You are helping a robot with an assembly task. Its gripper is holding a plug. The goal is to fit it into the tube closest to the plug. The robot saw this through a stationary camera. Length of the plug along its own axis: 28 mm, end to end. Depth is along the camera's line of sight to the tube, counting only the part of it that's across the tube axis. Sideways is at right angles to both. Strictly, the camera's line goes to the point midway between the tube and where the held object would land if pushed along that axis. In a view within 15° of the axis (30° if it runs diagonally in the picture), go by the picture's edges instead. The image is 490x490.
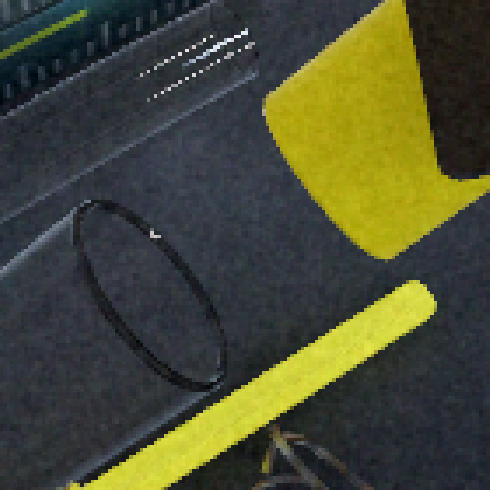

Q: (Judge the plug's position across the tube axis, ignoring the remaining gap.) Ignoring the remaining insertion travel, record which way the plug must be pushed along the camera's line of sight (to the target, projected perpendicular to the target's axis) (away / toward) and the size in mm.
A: Toward, 2.8 mm
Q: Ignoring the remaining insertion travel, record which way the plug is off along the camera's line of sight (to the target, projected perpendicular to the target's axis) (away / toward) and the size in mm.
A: Away, 2.8 mm
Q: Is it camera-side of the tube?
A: No.
